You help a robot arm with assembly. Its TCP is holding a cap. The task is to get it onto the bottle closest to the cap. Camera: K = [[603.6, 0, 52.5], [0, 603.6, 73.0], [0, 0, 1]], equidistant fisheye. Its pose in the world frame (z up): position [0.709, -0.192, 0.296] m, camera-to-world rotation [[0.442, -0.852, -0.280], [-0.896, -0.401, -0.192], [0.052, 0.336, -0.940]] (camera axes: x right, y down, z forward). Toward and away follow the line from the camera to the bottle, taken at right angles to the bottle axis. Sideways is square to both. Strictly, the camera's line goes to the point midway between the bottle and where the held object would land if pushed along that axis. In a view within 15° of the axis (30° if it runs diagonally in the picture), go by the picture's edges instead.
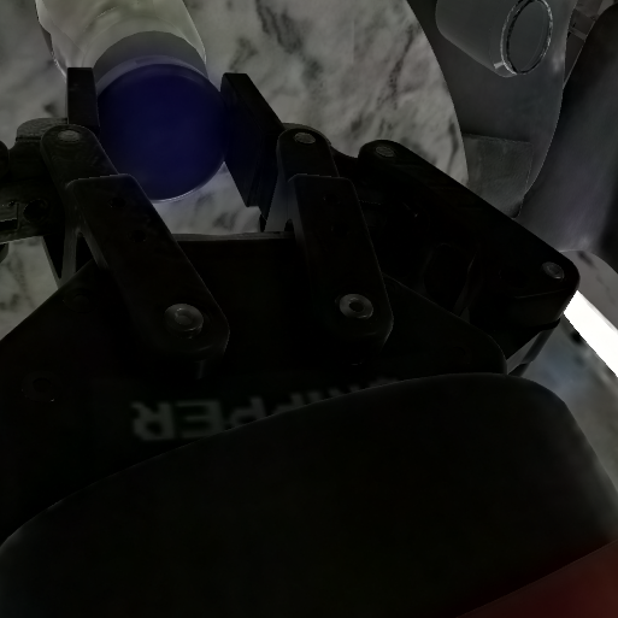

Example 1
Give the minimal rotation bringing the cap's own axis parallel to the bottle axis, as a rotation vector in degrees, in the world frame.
[6, -6, 0]
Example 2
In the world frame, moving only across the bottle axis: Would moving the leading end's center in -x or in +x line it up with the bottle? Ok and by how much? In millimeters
+x, 6.8 mm
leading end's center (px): (151, 120)
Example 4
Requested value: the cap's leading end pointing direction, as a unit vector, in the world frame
[-0.10, -0.11, -0.99]
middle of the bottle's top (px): (149, 90)
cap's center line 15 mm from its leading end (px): (160, 136)
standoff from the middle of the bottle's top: 4.5 mm
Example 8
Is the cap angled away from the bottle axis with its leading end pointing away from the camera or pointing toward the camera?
away
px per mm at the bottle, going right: 3.4
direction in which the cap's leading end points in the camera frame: [0.01, -0.20, 0.98]
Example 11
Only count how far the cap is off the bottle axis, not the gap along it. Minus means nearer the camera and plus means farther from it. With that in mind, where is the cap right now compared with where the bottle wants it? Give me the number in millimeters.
+7.0 mm
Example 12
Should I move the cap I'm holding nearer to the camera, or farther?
I should move it nearer.
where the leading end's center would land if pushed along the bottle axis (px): (148, 114)
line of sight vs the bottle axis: 24°
